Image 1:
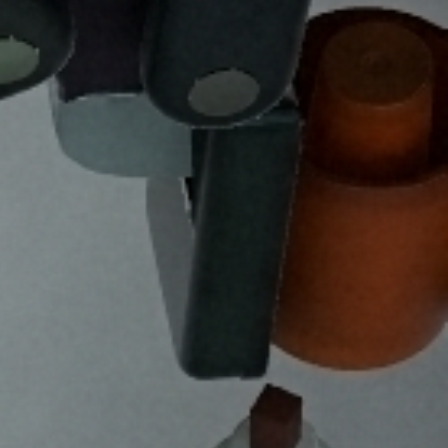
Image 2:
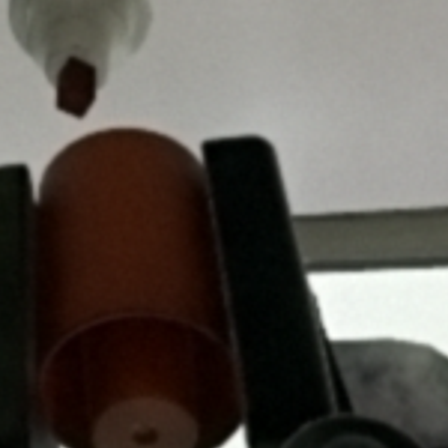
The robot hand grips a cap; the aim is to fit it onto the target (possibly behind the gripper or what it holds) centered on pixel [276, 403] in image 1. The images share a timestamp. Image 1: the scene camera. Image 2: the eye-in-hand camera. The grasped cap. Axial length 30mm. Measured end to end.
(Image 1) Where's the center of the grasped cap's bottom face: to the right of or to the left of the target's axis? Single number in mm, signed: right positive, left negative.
5.5
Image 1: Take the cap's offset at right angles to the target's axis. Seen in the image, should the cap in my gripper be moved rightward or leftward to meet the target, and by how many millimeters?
Leftward, 5.5 mm
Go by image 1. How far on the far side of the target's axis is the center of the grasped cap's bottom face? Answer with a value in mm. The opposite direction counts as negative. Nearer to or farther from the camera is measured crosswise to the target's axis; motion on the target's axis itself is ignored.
1.0
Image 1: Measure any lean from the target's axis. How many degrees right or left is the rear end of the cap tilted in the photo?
3° right.
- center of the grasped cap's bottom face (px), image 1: [346, 287]
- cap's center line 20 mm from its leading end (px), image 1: [366, 140]
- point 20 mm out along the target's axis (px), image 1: [281, 266]
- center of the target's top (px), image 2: [75, 104]
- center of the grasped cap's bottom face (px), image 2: [124, 197]
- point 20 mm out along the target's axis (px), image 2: [69, 227]
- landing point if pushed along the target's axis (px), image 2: [124, 100]
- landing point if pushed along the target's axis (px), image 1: [341, 395]
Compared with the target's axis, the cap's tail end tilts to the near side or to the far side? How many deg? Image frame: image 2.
near side, 1°
